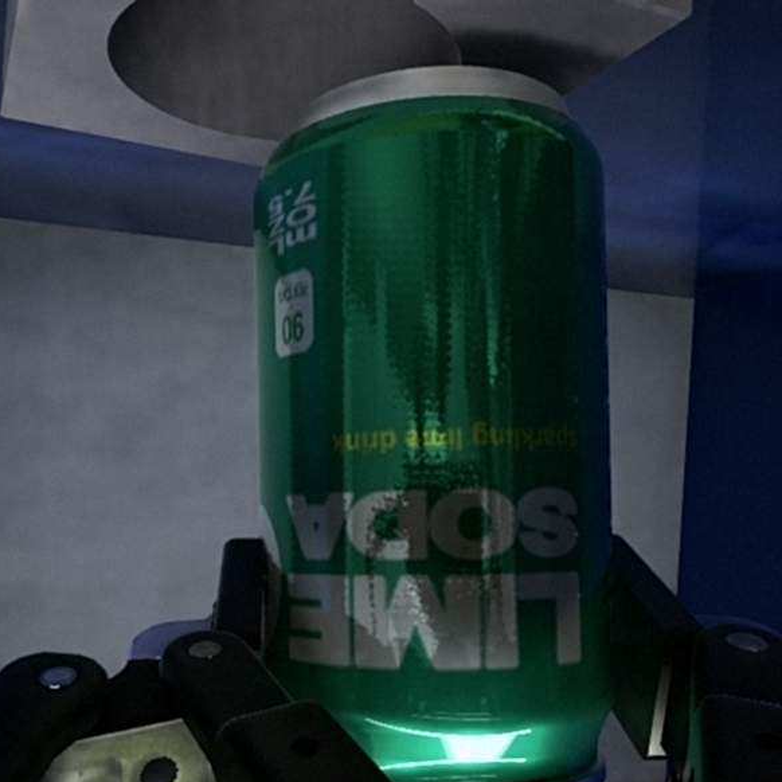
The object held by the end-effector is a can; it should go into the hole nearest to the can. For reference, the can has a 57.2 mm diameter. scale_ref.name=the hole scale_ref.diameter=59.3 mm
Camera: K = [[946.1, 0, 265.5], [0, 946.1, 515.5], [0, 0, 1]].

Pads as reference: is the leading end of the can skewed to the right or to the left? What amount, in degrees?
0 deg

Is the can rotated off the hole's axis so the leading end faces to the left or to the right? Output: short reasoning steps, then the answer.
Leading end at [422, 131]
50 mm back along its center line: [428, 429]
If it were straight, that would be at [404, 428]
The difference has a component of 23.8 px to the right
At about 6.01 px/mm, that's 23.8 / 6.01 = 4.0 mm
Its tail end leans asin(4.0 / 50) = 5° that way, so its leading end points to the left
=> Left

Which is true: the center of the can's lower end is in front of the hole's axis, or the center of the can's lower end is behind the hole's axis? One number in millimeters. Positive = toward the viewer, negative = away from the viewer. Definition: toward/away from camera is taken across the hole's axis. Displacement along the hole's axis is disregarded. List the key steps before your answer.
Leading end at [422, 131], hole at [283, 70]
Gap along the axis ≈ 9.6 mm
Pushed straight in, it lands at [425, 75]
Its miss has a component of 0.1 px toward the viewer
Scale that way ≈ 2.82 px/mm
Offset = 0.1 / 2.82 = 0.0 mm
=> 0.0

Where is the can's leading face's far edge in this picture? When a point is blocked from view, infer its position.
[409, 182]

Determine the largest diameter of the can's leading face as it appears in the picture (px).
289

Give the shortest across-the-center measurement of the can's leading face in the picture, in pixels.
117

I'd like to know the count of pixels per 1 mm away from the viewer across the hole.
2.8

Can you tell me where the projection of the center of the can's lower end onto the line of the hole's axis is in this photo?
[280, 127]

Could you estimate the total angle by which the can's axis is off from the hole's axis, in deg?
5
